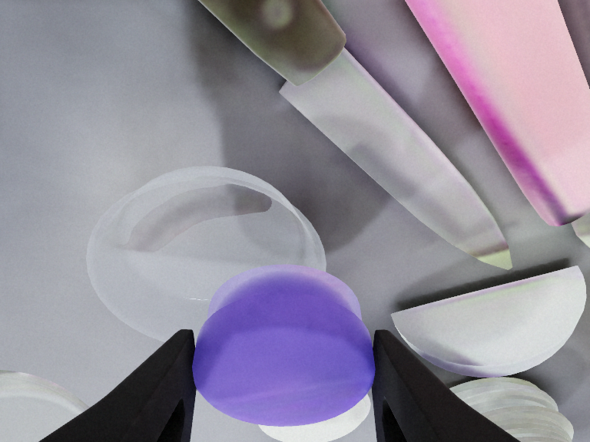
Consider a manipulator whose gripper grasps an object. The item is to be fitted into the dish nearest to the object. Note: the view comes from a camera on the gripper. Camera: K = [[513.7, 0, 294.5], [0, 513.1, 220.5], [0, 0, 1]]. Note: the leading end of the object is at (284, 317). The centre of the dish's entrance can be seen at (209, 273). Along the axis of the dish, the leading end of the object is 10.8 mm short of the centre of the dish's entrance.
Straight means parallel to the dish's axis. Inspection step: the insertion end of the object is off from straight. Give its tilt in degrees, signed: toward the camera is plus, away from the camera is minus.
3°

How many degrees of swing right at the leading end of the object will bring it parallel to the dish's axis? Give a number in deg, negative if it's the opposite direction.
-3

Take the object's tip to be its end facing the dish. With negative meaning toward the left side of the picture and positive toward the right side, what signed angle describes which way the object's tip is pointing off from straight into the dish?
+3°

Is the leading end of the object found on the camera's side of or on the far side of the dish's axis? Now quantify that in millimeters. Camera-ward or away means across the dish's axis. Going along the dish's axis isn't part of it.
4 mm to the far side

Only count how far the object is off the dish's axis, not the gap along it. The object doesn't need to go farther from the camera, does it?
No, it doesn't.

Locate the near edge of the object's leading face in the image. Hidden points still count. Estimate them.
(289, 263)

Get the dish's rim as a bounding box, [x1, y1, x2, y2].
[94, 182, 318, 344]

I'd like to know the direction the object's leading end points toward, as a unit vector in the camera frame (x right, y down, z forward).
[0.00, -0.65, 0.76]

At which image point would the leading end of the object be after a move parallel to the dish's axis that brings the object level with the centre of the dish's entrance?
(282, 285)
